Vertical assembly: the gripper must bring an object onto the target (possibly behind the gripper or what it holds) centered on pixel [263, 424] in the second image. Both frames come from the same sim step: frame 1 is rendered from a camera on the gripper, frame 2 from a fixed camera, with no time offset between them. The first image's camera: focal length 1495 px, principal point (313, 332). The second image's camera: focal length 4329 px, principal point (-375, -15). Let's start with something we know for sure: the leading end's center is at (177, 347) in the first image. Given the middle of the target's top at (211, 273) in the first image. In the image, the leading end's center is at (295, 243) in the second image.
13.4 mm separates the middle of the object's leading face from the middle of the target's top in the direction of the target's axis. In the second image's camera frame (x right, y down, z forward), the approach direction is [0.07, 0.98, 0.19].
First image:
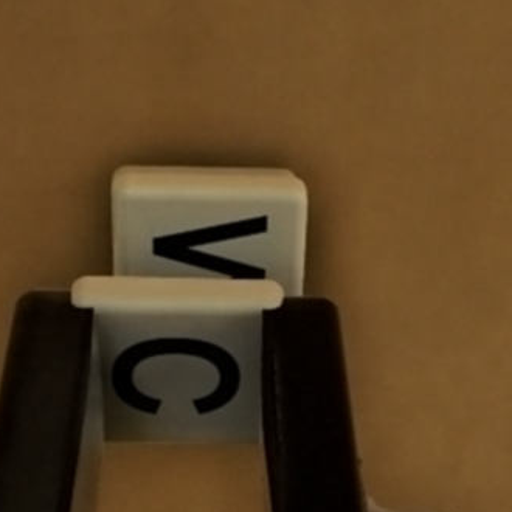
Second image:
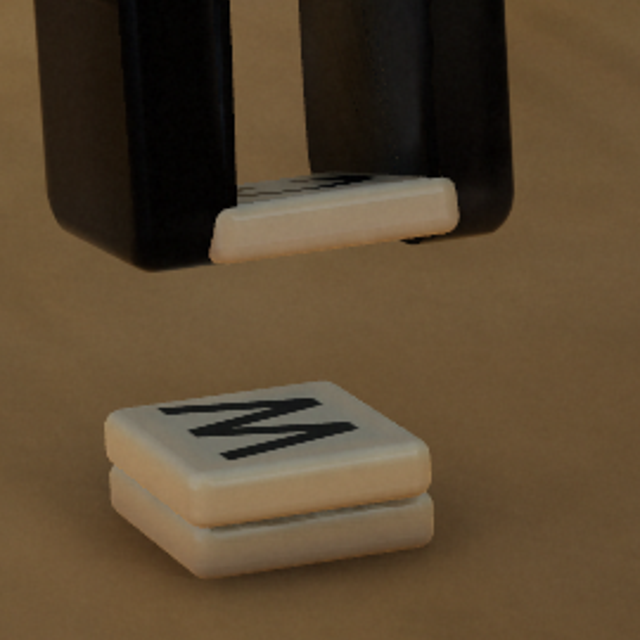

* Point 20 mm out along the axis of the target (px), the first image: (210, 391)
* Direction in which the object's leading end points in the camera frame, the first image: [-0.05, -0.70, 0.71]
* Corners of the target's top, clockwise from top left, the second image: (97, 408), (332, 374), (436, 442), (189, 478)
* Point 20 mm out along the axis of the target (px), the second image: (251, 159)
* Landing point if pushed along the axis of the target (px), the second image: (303, 419)
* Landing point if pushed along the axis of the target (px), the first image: (180, 272)

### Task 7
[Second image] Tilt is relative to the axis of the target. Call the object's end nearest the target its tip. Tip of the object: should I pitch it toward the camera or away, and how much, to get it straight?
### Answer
Away, 10°

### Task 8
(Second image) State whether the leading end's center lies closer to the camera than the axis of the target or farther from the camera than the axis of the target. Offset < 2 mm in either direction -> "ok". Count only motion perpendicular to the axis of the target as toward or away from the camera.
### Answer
ok

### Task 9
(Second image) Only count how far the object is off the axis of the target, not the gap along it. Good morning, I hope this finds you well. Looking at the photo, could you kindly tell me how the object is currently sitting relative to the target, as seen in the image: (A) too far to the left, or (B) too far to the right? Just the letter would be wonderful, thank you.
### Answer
B

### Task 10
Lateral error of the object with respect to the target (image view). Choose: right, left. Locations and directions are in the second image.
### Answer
Right

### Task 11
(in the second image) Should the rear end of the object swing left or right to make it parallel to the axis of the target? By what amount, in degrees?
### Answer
Right, 4 deg
